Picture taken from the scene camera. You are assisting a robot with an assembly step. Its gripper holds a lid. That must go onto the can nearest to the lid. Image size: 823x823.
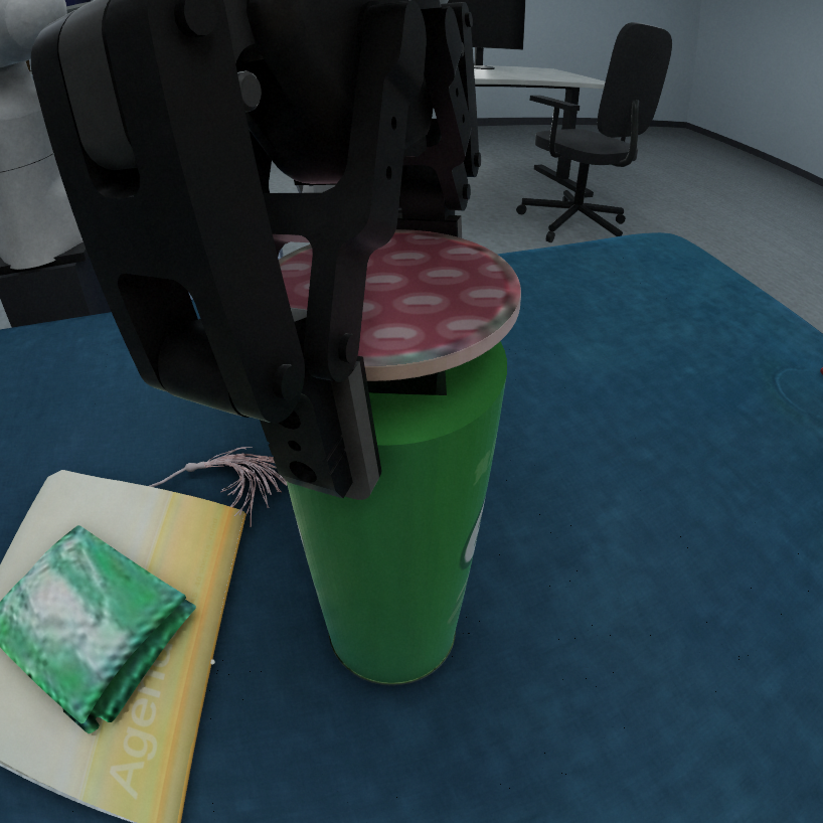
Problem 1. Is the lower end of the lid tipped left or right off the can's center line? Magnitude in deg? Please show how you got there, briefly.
Lower end at (383, 295)
10 mm back along its center line: (381, 260)
If it were straight, that would be at (383, 260)
The difference has a component of 2.4 px left
At about 4.02 px/mm, that's 2.4 / 4.02 = 0.6 mm
Its top leans asin(0.6 / 10) = 3° that way, so its lower end points right
=> Right, 3°
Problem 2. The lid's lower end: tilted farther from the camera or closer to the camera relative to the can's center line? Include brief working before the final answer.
Lower end at (383, 295)
10 mm back along its center line: (381, 260)
If it were straight, that would be at (383, 260)
The difference has a component of 0.7 px farther from the camera
At about 1.87 px/mm, that's 0.7 / 1.87 = 0.4 mm
Its top leans asin(0.4 / 10) = 2° that way, so its lower end points closer to the camera
=> Closer
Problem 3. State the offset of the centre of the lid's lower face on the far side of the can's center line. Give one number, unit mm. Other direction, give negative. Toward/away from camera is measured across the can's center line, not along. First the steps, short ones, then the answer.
Lower end at (383, 295), can at (384, 352)
Gap along the axis ≈ 18.5 mm
Pushed straight on, it lands at (383, 351)
Its miss has a component of 0.9 px farther from the camera
Scale that way ≈ 2.21 px/mm
Offset = 0.9 / 2.21 = 0.4 mm
=> +0.4
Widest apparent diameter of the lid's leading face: 271 px
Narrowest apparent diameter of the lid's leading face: 139 px
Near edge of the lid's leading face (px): (382, 381)
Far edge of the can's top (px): (384, 288)
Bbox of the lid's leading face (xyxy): [248, 240, 519, 382]
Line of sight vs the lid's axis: 60°
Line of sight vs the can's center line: 52°
